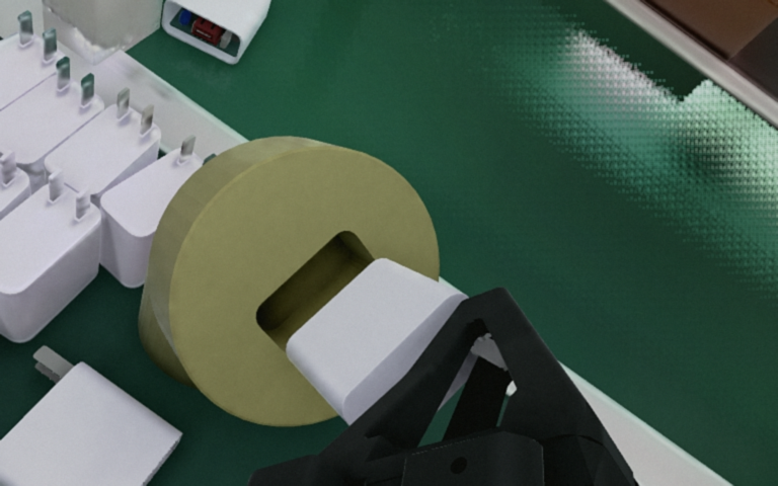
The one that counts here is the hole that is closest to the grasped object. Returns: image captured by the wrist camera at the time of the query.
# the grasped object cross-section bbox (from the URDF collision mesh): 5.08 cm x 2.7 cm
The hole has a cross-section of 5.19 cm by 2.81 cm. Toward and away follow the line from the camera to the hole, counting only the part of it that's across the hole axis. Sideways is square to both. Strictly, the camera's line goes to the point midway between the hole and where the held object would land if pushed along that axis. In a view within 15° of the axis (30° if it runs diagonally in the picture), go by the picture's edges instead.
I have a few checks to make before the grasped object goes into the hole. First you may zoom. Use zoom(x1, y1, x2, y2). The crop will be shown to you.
zoom(170, 176, 480, 486)
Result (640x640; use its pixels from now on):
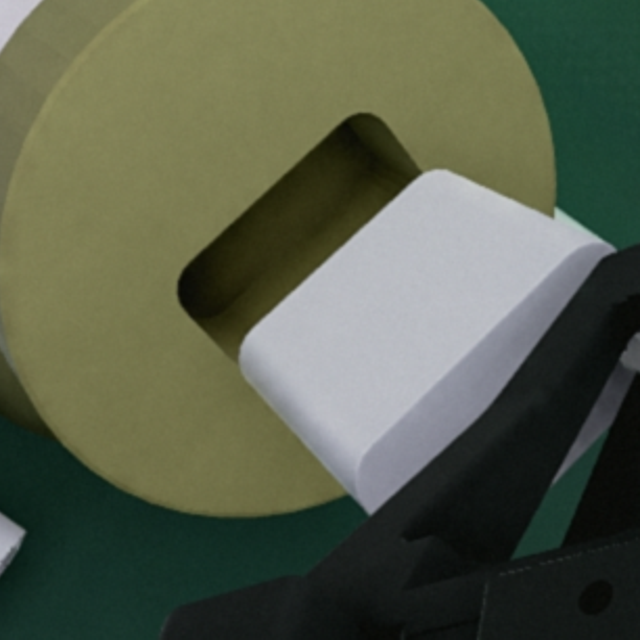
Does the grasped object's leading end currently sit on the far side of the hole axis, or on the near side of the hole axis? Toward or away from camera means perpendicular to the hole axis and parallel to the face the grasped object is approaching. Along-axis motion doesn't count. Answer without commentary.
far side
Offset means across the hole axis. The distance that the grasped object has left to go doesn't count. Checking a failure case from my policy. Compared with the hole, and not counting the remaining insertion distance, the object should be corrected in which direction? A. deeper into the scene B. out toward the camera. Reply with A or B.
B
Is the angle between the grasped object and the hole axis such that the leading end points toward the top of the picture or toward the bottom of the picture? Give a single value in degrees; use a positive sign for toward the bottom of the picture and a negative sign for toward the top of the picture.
0
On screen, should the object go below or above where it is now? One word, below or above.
above
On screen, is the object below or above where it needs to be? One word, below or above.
below
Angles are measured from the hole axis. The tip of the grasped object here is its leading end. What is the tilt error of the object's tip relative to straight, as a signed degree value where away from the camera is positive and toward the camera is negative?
+5°
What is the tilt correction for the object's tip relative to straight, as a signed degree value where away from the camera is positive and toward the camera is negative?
-5°
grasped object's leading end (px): (379, 305)
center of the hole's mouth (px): (309, 240)
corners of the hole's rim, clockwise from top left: (162, 287), (367, 98), (441, 198), (251, 381)
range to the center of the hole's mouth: 25.7 cm
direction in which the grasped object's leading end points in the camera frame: [-0.45, -0.18, 0.88]
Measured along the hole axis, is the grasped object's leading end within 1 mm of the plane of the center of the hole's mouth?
no
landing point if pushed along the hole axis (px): (313, 256)
